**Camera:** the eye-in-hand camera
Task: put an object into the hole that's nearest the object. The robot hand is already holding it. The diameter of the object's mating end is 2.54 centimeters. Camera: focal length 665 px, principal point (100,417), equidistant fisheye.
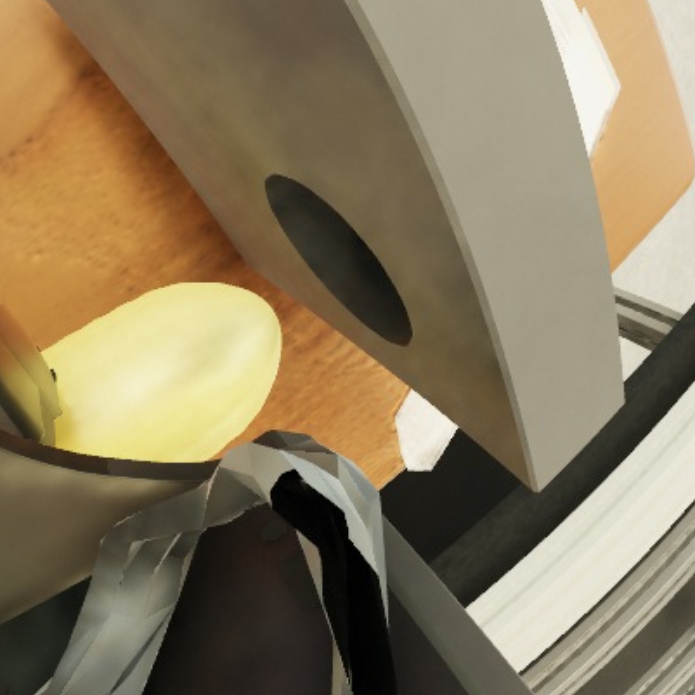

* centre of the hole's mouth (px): (337,261)
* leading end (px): (272,310)
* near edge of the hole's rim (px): (363,239)
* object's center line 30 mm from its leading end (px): (116,414)
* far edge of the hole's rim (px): (317,277)
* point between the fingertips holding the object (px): (28,433)
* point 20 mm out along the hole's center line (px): (227,354)
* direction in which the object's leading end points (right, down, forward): [0.81, -0.55, -0.20]
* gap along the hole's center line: 9.1 mm
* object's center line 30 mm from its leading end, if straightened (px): (127,431)
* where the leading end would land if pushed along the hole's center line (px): (315,274)
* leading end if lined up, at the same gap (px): (288,302)
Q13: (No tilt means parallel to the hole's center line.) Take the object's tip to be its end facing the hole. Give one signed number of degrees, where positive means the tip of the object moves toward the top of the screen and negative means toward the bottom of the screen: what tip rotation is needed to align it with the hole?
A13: 6.2
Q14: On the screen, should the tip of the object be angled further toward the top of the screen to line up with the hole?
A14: Yes
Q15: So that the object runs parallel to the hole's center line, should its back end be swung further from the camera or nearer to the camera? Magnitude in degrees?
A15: nearer, 2.8°
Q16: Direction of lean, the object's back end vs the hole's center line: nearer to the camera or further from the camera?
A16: further
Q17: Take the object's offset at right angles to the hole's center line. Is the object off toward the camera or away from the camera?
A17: away from the camera
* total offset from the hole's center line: 14.9 mm
